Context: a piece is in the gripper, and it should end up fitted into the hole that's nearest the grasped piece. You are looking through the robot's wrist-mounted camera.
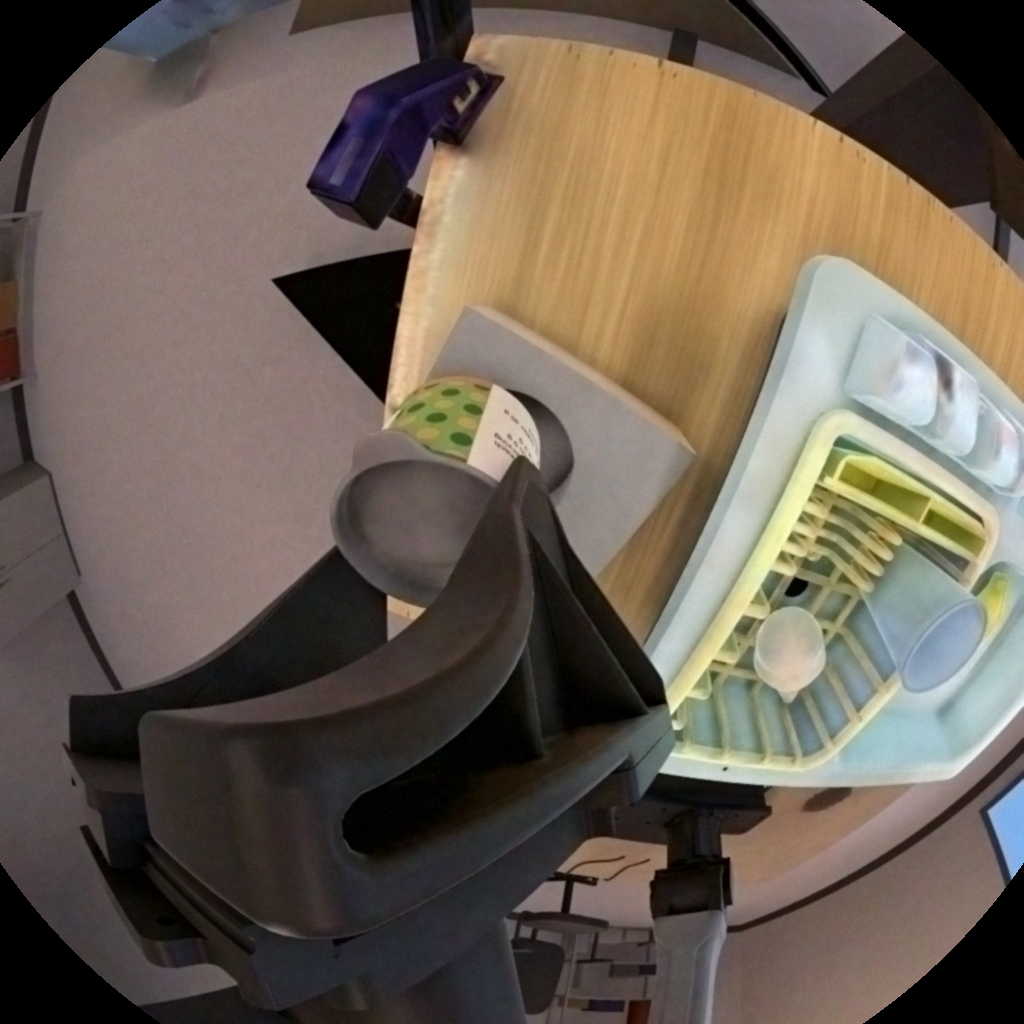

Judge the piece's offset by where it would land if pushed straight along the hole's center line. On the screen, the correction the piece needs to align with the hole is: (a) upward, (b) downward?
(b) downward

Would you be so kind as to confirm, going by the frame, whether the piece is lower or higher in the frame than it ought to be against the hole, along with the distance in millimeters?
Higher, 11 mm

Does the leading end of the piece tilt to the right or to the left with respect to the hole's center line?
Left

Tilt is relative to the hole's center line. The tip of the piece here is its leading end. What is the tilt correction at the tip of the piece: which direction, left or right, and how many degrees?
Right, 5°

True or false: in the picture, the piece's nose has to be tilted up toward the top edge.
False

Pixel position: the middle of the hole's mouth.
x=499, y=461

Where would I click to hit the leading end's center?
x=463, y=446

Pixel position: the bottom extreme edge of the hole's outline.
x=500, y=527

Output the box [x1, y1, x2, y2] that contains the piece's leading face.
[391, 375, 540, 505]

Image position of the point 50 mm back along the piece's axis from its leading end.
x=433, y=532

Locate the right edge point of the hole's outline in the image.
x=573, y=466

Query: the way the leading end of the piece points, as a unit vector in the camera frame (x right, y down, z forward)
[0.10, -0.64, 0.76]

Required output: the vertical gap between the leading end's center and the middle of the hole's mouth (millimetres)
15 mm

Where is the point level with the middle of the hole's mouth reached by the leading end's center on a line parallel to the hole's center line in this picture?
x=474, y=436

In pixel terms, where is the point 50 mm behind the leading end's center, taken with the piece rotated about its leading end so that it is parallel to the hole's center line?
x=414, y=495
